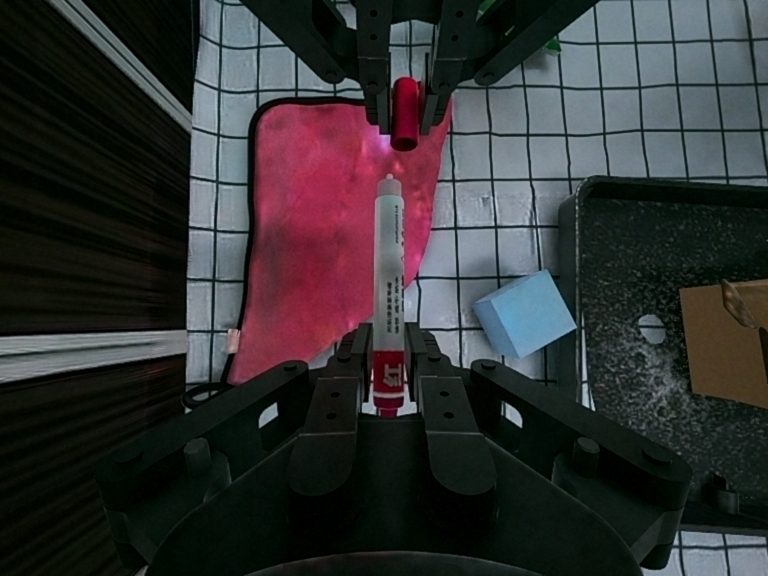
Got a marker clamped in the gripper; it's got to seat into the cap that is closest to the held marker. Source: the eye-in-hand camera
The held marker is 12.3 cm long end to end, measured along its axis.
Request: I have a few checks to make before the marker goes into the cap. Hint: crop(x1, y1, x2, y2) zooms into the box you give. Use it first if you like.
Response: crop(300, 90, 480, 270)
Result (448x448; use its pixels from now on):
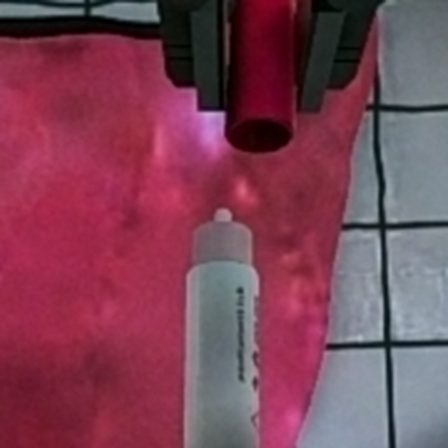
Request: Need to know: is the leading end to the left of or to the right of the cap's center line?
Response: left
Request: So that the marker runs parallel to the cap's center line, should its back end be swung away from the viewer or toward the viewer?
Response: away
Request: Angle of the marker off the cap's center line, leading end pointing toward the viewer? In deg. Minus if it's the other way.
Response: -5
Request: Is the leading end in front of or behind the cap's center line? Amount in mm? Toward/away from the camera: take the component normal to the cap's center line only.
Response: 8.6 mm in front
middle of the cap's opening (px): [259, 136]
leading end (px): [222, 209]
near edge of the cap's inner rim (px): [260, 119]
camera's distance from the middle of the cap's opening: 19.7 cm
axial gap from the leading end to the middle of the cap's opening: 21.3 mm
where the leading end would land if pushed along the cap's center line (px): [224, 115]
